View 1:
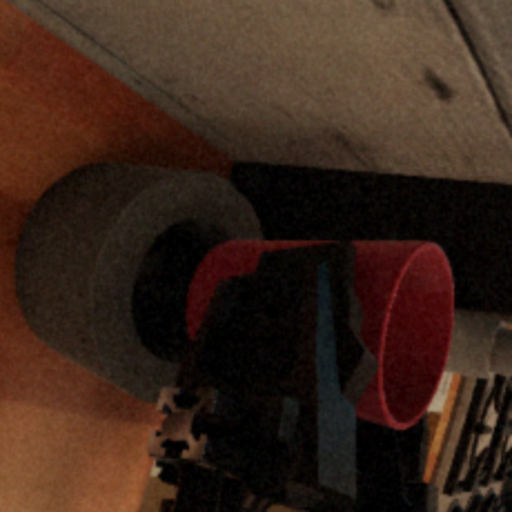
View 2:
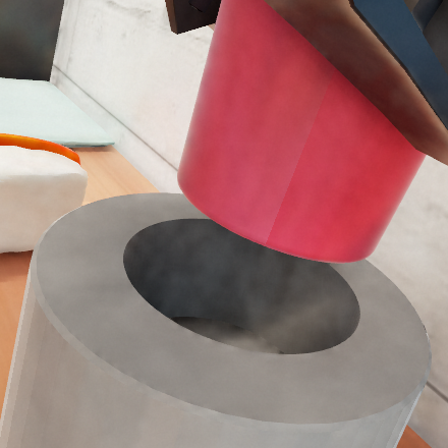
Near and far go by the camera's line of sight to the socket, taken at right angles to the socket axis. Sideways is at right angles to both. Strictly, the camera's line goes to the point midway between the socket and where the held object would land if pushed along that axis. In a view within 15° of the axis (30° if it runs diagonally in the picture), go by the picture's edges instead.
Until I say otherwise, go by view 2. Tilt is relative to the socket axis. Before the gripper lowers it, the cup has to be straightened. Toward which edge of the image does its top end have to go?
Left
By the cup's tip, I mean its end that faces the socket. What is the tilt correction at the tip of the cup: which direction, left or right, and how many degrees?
Right, 3°
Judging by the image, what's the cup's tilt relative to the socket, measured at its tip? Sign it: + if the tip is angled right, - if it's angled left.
-3°
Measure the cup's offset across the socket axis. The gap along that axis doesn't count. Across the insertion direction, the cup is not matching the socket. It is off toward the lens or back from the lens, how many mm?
Toward the lens, 1.2 mm.
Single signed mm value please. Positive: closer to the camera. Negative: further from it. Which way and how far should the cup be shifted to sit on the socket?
-1.2
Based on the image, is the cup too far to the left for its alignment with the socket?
No
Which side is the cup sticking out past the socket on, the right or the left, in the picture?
right
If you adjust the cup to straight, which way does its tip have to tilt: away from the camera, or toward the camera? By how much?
Away from the camera, 2 degrees
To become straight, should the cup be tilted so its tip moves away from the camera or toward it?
It should be tilted so its tip moves away from the camera.
